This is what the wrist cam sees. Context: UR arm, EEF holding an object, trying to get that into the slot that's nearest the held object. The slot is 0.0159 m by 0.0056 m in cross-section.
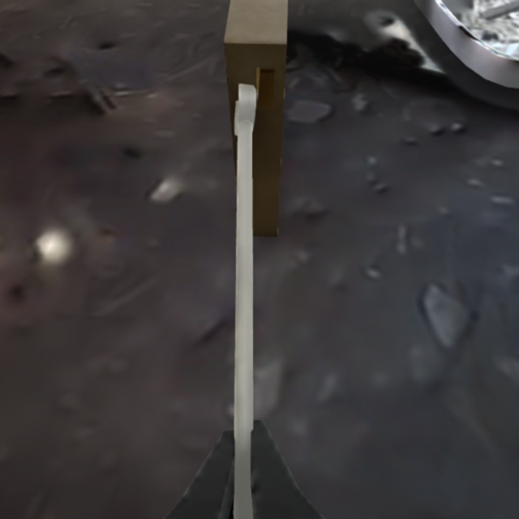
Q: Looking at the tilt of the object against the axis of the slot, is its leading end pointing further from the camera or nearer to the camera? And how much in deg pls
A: Nearer, 10°

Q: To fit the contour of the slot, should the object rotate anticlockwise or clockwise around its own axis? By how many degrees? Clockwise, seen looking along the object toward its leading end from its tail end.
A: Anticlockwise, 11°

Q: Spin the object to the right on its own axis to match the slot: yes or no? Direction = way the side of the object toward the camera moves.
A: No

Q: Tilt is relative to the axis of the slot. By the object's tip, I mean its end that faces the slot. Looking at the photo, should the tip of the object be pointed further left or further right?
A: It should be pointed further right.

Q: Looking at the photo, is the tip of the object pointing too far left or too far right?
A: It's pointing too far left.

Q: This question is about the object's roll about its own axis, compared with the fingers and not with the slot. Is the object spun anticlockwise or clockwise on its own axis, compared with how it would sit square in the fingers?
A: Clockwise

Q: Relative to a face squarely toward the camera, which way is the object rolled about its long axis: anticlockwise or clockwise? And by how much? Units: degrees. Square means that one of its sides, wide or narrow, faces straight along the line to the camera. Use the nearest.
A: Clockwise, 8°

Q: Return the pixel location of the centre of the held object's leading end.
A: (244, 93)

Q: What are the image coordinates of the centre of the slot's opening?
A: (265, 89)

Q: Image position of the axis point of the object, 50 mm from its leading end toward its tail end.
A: (244, 230)

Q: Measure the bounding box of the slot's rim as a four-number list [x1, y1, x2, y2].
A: [256, 67, 274, 109]

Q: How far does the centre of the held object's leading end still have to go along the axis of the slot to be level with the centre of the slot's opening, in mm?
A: 3.1 mm

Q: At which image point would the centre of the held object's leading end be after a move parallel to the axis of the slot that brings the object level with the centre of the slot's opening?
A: (245, 87)
